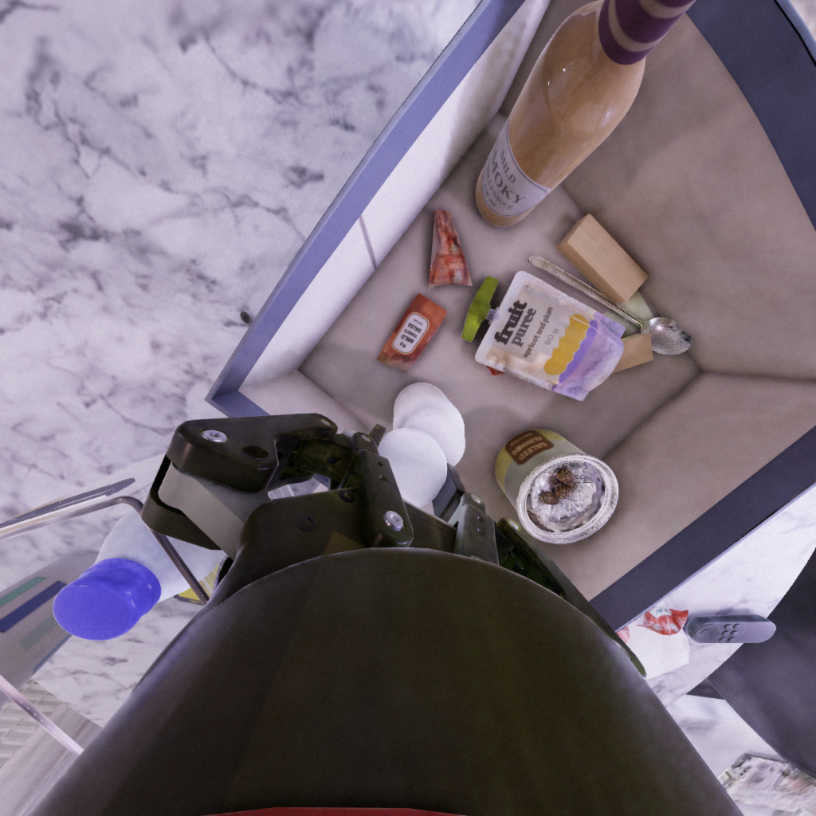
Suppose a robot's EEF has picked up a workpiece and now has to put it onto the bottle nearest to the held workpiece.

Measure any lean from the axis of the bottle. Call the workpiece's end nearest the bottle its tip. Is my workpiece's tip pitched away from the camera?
Yes.
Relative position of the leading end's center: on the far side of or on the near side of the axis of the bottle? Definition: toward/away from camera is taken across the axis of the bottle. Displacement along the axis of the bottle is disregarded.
far side
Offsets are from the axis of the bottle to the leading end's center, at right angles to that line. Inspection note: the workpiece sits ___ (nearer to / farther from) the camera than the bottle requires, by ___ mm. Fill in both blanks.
Farther from, 6.0 mm
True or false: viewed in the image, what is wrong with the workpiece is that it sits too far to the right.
False
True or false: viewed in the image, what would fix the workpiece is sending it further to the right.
True
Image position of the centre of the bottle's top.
(433, 445)
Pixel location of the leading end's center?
(406, 465)
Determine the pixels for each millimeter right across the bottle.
1.6
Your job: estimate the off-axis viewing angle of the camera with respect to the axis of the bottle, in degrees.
24.9
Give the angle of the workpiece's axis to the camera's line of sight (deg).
17.1
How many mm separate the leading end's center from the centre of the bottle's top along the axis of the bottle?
6.7 mm
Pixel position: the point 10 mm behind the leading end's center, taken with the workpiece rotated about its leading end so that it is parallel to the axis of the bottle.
(407, 473)
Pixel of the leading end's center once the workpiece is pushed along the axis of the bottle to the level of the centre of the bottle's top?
(406, 460)
